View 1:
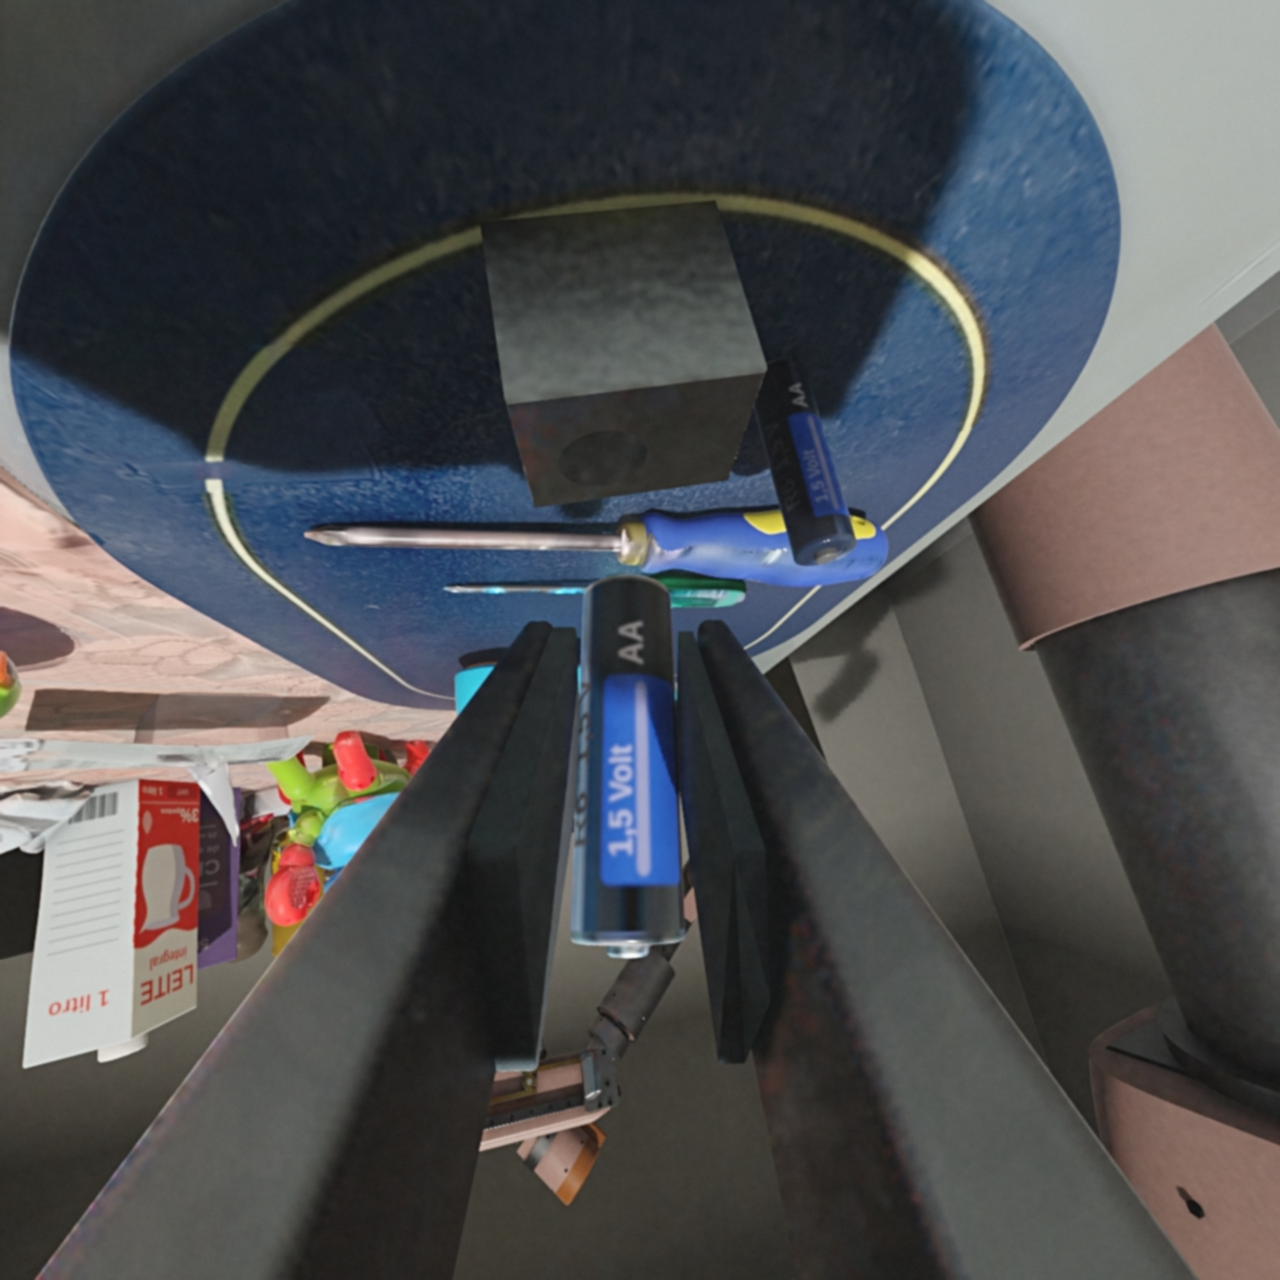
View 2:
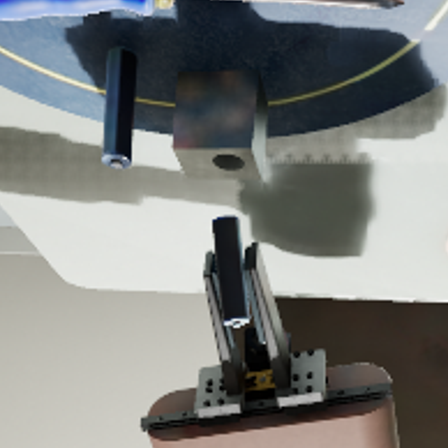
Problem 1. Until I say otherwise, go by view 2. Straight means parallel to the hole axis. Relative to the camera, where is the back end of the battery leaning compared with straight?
Away from the camera

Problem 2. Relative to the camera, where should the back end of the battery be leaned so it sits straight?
Toward the camera

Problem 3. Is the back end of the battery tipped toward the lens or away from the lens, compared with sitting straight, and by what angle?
Away from the lens, 6°

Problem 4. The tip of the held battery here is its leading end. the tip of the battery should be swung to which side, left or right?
right

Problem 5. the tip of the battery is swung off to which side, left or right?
left

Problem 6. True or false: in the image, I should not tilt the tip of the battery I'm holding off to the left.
True

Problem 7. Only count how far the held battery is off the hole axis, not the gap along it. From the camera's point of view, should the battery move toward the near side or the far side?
Toward the near side.

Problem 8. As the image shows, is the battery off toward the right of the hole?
Yes
